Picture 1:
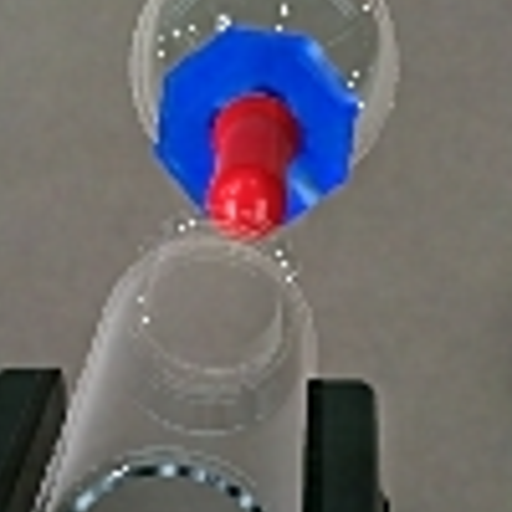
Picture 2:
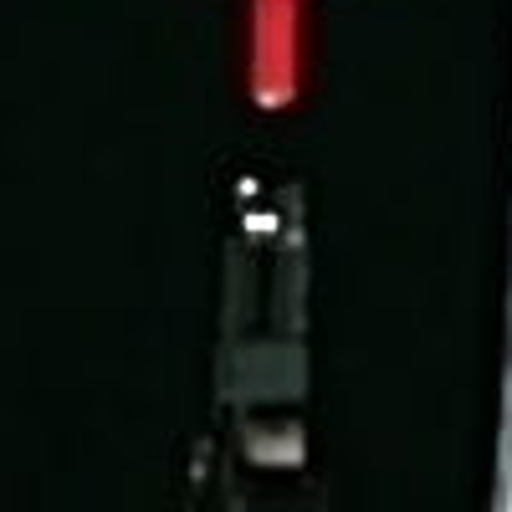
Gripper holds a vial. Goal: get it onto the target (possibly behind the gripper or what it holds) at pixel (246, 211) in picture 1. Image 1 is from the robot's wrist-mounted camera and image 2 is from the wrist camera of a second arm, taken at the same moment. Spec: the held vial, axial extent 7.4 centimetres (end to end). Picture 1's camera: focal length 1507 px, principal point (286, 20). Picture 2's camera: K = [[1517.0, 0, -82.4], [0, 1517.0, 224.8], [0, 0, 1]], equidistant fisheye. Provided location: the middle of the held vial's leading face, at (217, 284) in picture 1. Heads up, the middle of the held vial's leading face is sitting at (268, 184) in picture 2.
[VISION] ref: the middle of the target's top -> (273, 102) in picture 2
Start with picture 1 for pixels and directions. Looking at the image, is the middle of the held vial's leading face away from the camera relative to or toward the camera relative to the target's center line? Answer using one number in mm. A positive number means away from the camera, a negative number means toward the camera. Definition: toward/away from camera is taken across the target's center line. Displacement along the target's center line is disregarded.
2
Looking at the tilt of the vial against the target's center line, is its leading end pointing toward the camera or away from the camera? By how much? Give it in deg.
0 degrees
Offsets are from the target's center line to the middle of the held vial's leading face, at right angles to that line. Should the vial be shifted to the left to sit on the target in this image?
No
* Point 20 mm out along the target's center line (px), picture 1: (240, 256)
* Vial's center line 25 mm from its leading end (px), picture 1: (203, 361)
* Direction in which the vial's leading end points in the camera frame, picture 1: [0.02, -0.20, 0.98]
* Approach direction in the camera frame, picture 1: [0.02, -0.20, 0.98]
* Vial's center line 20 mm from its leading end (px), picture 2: (266, 244)
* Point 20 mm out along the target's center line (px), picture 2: (271, 162)
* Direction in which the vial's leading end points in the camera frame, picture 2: [0.01, -0.99, -0.11]
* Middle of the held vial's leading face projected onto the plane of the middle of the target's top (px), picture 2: (270, 103)
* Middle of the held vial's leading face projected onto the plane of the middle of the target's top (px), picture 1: (228, 219)
